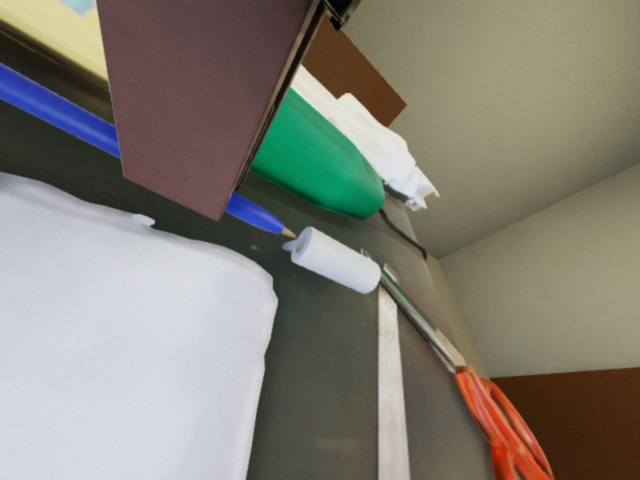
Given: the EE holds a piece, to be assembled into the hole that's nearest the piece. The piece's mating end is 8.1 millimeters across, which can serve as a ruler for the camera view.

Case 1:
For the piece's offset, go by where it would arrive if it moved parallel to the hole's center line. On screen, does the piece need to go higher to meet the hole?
No
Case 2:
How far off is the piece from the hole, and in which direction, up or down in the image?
1.6 mm up
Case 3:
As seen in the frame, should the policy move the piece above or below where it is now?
Below
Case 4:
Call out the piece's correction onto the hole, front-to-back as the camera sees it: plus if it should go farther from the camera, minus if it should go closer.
-4.0 mm
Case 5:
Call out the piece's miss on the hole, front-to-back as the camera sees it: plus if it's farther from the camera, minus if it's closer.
+4.0 mm
